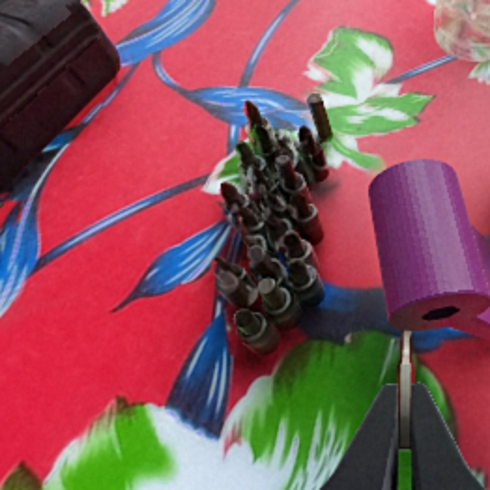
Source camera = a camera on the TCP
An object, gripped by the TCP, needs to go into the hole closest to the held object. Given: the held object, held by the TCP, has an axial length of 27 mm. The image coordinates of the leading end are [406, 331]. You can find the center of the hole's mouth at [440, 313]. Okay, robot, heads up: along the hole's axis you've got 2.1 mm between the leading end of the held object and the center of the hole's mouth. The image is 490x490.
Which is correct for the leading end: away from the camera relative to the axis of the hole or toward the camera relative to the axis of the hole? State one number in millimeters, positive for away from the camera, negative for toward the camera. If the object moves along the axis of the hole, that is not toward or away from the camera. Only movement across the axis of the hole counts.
1.8
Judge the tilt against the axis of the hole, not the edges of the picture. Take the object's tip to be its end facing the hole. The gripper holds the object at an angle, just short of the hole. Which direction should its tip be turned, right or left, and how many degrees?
Left, 10 degrees
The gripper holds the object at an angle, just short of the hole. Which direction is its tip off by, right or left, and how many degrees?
Right, 10 degrees
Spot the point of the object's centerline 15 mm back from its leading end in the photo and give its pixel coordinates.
[405, 393]
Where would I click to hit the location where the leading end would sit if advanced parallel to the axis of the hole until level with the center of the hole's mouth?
[405, 323]
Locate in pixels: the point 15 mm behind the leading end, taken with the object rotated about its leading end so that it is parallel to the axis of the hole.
[417, 392]
